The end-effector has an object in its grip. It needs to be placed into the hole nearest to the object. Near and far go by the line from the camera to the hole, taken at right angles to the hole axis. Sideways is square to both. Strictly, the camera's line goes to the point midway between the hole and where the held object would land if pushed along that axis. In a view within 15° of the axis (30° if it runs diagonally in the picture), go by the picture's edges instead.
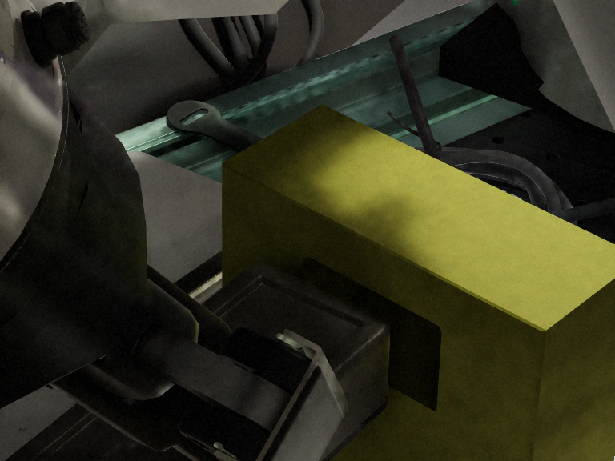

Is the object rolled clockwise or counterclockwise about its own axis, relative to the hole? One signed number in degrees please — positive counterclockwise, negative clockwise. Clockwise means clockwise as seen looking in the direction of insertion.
0.1

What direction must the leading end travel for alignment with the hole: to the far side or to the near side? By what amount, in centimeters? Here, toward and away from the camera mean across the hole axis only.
0.96 cm to the near side

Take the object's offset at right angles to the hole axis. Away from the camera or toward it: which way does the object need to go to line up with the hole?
toward

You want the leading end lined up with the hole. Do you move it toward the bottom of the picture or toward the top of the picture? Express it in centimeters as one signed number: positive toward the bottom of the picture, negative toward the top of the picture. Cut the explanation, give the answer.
0.82

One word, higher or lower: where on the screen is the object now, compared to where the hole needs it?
higher

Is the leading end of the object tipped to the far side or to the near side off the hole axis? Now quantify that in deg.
2.1 deg to the far side

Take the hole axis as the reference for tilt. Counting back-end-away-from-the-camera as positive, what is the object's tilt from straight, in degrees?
-2.1 degrees

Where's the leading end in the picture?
(326, 326)

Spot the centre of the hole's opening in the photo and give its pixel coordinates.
(368, 331)

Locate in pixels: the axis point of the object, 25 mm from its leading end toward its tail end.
(274, 371)

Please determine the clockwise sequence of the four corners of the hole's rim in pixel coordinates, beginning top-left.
(300, 252), (442, 327), (436, 412), (298, 335)

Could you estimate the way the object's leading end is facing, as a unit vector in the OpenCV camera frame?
[0.59, -0.48, 0.65]

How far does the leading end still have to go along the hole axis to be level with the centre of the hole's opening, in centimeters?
0.38 cm

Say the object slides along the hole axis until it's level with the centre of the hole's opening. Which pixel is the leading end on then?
(334, 320)

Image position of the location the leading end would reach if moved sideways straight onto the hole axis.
(359, 337)

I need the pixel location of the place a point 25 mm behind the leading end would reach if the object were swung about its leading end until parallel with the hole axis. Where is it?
(267, 366)
